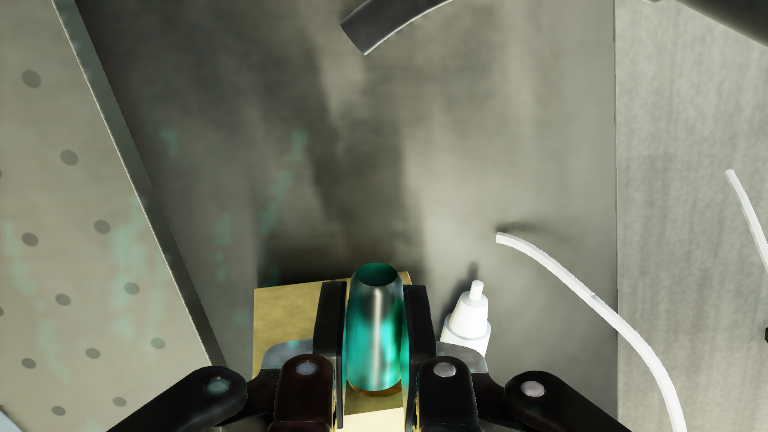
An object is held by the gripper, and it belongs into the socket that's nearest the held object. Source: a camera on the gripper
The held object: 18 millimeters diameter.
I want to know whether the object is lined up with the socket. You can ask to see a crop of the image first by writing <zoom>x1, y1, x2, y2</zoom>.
<zoom>270, 202, 500, 432</zoom>
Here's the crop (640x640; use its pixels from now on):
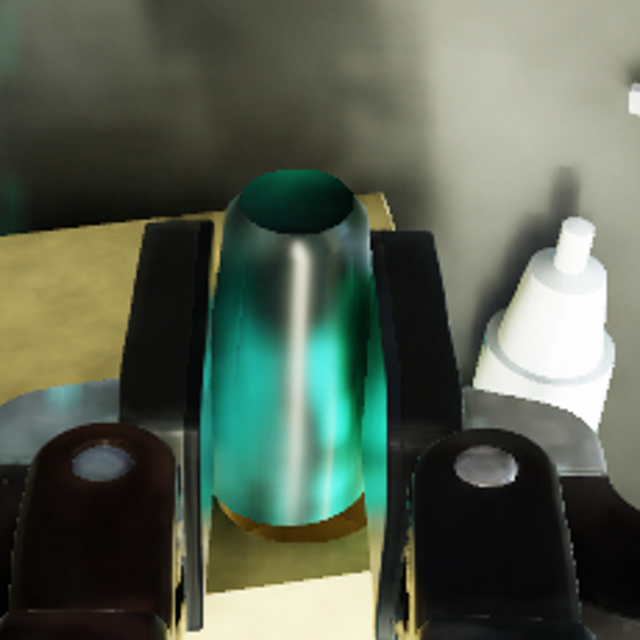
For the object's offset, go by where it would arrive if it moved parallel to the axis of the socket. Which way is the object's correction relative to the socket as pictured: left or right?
Right
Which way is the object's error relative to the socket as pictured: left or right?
Left
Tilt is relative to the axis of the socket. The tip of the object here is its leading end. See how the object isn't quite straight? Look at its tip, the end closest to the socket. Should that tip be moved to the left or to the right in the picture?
Right
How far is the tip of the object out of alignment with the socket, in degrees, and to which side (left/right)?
2.0 degrees, left
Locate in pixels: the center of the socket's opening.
[305, 476]
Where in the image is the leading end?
[287, 463]
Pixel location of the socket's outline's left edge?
[213, 480]
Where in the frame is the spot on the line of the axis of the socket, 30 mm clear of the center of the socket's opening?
[296, 248]
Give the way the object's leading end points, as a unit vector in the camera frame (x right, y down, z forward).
[-0.01, 0.86, 0.51]
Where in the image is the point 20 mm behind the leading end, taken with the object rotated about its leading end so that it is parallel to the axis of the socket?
[281, 314]
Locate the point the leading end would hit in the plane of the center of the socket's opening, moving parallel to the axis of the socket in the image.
[288, 476]
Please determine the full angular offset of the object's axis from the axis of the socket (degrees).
2.0
